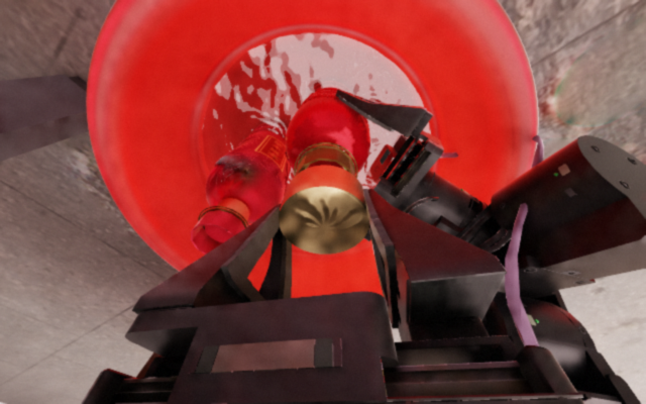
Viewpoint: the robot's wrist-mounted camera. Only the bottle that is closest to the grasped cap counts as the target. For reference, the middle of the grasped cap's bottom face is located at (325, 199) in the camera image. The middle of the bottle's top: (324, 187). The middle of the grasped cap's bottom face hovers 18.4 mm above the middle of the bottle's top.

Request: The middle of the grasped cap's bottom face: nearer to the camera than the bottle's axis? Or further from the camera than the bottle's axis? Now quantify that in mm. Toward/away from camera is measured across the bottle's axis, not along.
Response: Nearer, 2.0 mm
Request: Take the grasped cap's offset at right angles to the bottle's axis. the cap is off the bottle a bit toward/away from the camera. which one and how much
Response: toward, 2.0 mm
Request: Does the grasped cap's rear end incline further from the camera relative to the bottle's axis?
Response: Yes
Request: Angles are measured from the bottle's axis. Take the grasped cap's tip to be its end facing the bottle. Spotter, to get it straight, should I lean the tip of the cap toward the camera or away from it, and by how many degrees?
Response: Away from the camera, 3°
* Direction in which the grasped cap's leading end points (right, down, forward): [0.03, -0.61, 0.79]
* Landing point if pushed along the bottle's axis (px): (325, 184)
